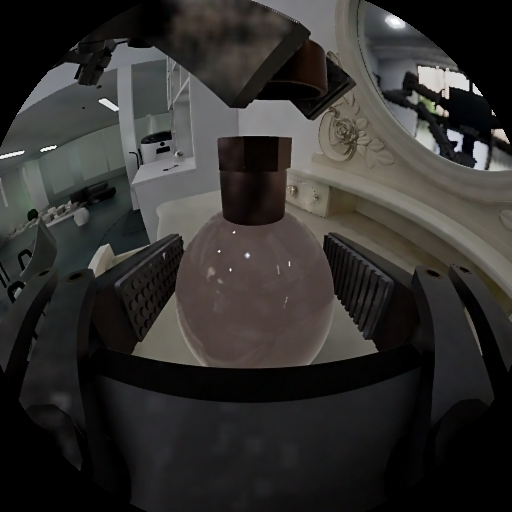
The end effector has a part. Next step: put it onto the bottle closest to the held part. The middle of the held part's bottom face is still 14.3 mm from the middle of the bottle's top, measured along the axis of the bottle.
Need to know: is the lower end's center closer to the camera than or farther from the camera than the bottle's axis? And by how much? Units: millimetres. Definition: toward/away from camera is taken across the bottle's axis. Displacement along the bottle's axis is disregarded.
Unclear from this view: probably between 13.0 mm closer and 9.0 mm farther. A closer look or another angle would help.

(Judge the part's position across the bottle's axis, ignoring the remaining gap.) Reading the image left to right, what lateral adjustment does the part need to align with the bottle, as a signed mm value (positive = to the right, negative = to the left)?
-7.3 mm

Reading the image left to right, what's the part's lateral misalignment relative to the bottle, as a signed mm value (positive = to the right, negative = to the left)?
+7.3 mm

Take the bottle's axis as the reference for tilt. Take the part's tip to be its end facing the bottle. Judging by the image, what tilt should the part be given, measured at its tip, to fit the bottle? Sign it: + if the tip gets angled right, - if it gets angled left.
-2°

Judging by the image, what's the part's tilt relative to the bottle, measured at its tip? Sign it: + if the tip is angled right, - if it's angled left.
2°
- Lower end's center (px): (277, 92)
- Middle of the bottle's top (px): (252, 136)
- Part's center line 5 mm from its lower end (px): (276, 78)
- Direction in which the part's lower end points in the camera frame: [0.04, 0.81, 0.58]
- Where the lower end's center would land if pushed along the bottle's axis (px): (276, 136)
